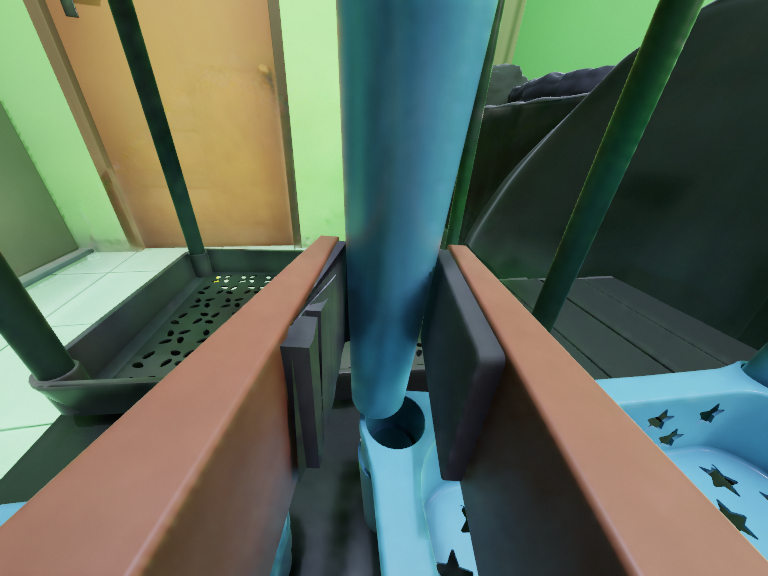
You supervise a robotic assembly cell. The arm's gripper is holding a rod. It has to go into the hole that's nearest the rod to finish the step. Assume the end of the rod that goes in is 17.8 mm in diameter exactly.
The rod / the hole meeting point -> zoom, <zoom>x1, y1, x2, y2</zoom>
<zoom>250, 210, 550, 510</zoom>
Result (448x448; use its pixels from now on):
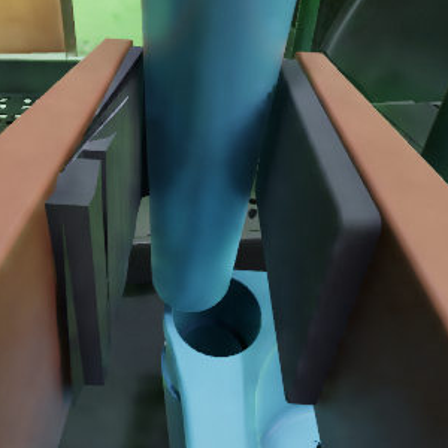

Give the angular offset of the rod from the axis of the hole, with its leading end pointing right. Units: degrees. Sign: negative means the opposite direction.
-1

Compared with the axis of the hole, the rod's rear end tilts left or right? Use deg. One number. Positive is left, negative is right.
-1

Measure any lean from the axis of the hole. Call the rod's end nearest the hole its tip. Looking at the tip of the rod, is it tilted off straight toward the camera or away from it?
Away

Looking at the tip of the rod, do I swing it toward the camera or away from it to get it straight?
Toward

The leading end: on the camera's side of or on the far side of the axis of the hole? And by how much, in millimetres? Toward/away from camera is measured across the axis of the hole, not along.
Far side, 5.4 mm

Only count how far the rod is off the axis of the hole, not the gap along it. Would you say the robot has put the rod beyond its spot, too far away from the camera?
Yes

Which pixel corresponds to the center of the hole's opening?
[217, 310]

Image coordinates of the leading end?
[190, 276]

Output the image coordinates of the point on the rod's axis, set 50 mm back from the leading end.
[208, 93]

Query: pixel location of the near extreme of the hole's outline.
[213, 356]

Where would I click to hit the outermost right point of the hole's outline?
[261, 317]

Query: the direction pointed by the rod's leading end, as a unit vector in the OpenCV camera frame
[-0.07, 0.79, 0.60]

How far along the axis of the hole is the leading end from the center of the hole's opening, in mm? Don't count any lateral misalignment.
3.3 mm

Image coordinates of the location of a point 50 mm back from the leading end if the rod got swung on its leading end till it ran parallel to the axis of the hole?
[207, 74]

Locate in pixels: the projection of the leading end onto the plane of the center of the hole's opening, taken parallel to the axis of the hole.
[190, 285]

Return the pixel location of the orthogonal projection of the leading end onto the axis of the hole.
[218, 301]
